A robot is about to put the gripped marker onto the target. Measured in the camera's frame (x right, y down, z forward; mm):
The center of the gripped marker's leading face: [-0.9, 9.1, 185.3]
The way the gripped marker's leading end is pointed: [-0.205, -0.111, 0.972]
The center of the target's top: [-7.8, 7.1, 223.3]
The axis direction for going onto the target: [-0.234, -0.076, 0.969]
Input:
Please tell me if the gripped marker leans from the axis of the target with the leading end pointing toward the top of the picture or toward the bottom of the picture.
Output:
up
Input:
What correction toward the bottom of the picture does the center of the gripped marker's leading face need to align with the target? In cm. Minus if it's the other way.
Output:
0.1
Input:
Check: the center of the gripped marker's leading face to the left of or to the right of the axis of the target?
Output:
left
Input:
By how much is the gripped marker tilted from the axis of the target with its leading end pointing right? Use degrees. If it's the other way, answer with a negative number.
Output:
1.7
